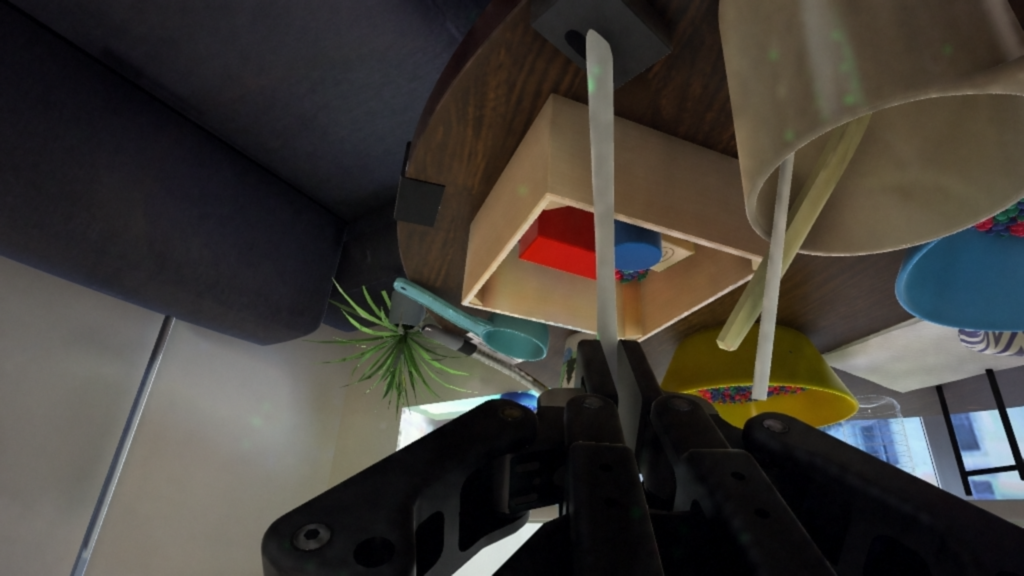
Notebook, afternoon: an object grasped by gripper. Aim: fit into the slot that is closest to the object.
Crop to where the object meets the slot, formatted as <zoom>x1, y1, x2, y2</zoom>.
<zoom>470, 0, 680, 210</zoom>
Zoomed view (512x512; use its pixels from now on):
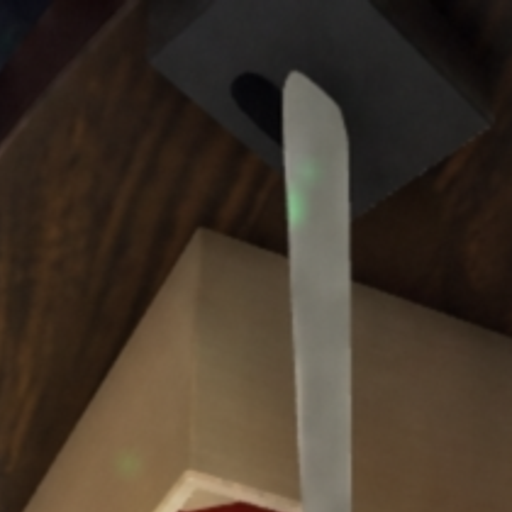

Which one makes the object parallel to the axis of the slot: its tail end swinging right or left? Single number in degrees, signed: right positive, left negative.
-1

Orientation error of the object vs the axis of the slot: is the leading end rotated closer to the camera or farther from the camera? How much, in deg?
Closer, 4°

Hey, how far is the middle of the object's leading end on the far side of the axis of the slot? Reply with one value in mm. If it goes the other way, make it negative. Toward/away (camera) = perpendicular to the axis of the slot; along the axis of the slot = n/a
-12.5

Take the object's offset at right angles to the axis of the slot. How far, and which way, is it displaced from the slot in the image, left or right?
6.5 mm right

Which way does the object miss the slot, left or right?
right

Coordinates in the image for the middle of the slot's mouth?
[274, 114]

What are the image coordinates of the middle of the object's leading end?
[314, 94]

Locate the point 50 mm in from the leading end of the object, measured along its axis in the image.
[321, 353]

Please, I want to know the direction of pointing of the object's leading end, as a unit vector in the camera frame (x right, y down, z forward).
[0.04, -0.92, 0.39]

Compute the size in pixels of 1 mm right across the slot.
5.9

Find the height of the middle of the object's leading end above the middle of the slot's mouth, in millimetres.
10.9 mm

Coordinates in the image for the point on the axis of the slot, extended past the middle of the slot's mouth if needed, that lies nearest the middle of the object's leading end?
[274, 159]

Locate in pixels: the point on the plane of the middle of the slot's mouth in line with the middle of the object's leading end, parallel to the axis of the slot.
[314, 47]

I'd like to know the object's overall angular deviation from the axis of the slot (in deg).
4°
